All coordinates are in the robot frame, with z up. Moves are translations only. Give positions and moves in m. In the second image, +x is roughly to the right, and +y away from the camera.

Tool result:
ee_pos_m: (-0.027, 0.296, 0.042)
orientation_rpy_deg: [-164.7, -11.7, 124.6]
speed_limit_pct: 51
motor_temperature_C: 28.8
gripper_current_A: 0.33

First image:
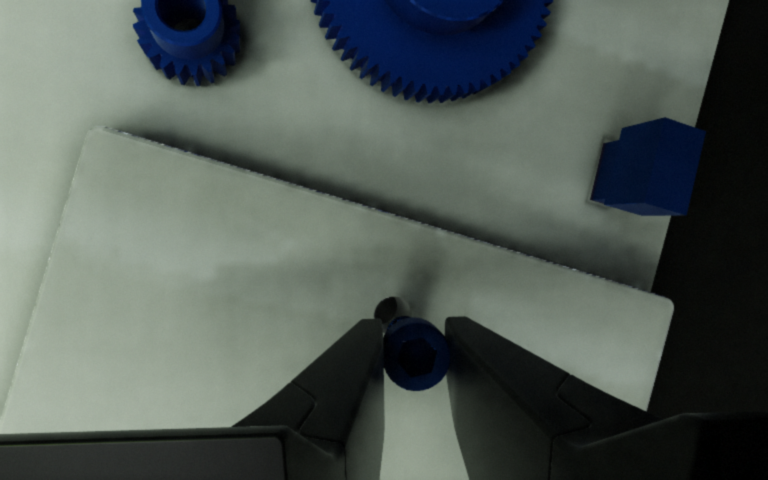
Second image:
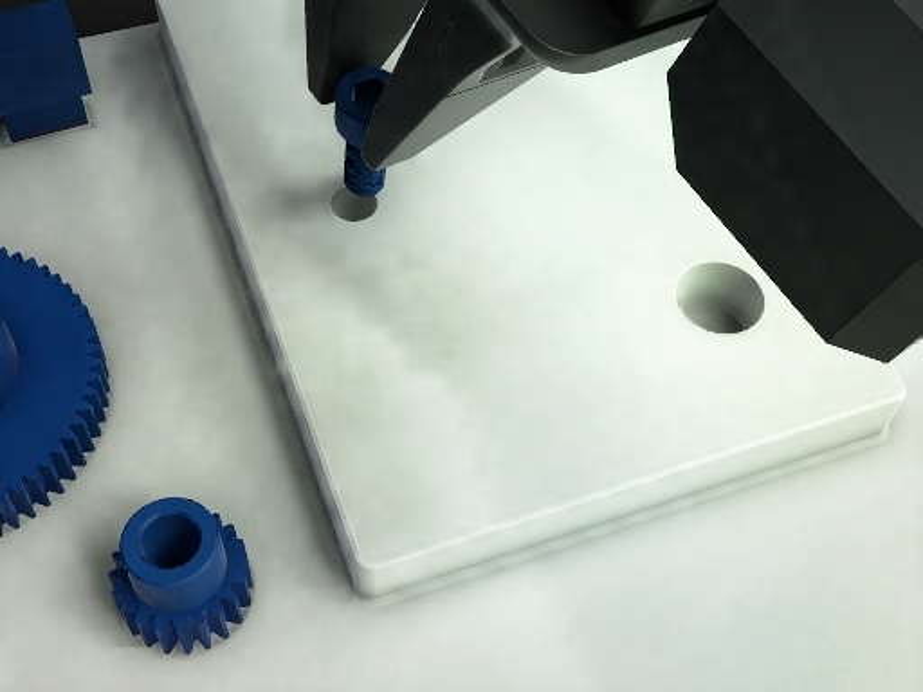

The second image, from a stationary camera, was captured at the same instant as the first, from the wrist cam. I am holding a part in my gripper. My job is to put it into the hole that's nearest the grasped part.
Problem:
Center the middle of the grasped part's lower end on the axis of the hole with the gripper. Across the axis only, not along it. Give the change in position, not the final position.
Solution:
(-0.002, -0.004, 0.000)
